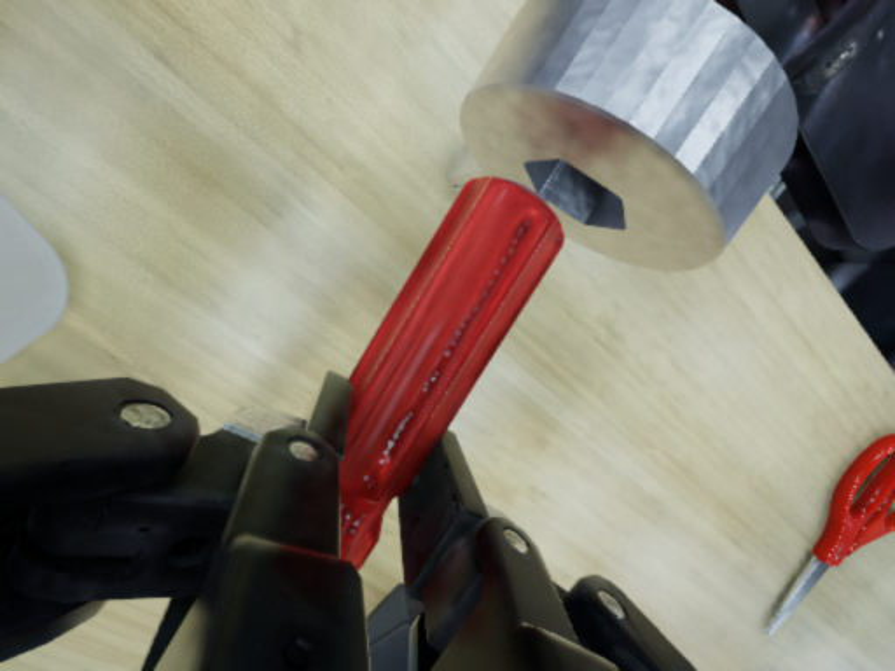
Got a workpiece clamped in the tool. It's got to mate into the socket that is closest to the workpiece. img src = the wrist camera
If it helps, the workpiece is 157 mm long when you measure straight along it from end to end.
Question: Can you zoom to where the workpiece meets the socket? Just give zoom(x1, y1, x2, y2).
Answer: zoom(240, 0, 770, 530)
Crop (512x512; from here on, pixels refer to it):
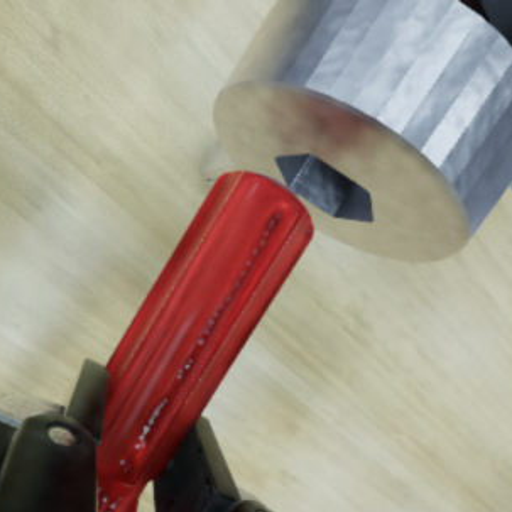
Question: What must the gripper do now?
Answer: Shift the workpiece 10.2 mm right and 2.7 mm farther from the camera. Then guide it straight in.
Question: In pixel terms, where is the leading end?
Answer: (277, 187)
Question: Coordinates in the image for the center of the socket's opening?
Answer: (323, 189)
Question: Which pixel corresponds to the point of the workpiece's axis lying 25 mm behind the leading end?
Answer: (225, 272)
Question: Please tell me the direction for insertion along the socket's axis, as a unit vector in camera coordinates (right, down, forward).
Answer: [0.54, -0.83, -0.10]
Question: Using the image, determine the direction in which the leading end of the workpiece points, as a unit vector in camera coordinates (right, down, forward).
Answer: [0.52, -0.85, -0.08]
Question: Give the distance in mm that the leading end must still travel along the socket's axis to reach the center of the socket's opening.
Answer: 6.6 mm
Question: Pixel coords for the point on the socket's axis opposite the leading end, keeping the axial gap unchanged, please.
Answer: (308, 211)
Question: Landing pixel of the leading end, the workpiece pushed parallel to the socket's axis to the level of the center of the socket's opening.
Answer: (292, 164)
